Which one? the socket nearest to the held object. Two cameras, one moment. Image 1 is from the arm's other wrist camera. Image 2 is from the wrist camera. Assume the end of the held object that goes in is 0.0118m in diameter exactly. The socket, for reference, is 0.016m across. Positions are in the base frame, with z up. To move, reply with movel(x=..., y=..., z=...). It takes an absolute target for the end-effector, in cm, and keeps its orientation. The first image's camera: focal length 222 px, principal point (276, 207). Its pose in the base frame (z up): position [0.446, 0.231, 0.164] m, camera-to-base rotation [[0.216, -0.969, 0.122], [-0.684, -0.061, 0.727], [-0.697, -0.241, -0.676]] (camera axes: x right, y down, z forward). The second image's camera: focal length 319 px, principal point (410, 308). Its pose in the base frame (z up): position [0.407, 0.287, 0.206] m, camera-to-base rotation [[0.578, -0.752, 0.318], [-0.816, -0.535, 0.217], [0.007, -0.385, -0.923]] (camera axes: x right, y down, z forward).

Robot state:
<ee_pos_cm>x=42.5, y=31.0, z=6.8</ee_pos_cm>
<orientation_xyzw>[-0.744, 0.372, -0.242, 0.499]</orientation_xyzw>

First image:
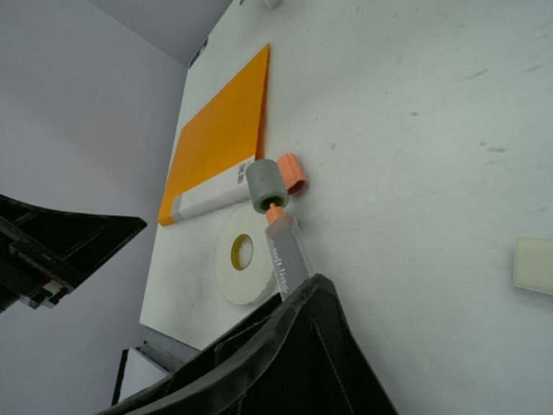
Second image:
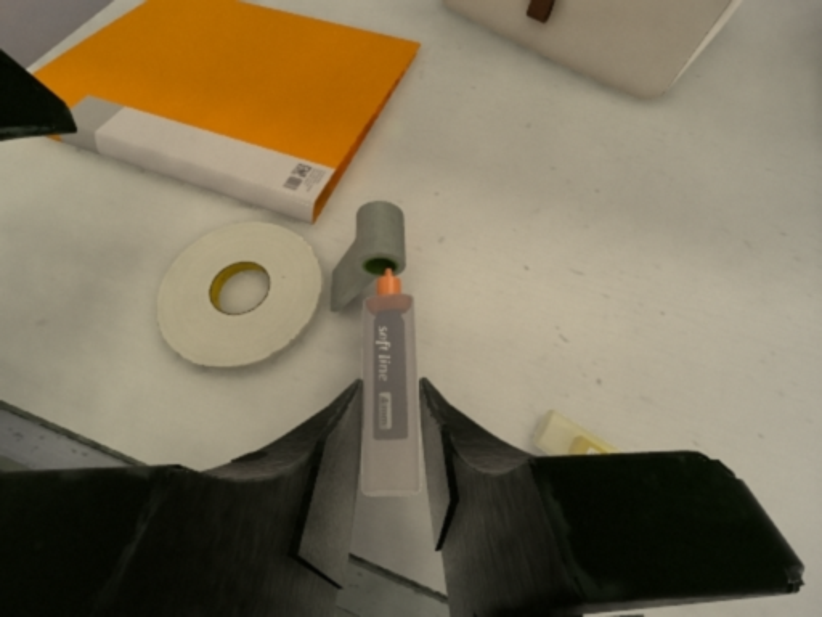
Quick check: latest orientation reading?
[-0.744, 0.372, -0.242, 0.499]
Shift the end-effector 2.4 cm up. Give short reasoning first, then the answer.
Now at x=42.5, y=31.0, z=6.8
Move by x=0.0, y=0.0, z=2.4
x: 42.5 + 0.0 = 42.5
y: 31.0 + 0.0 = 31.0
z: 6.8 + 2.4 = 9.2
So: movel(x=42.5, y=31.0, z=9.2)
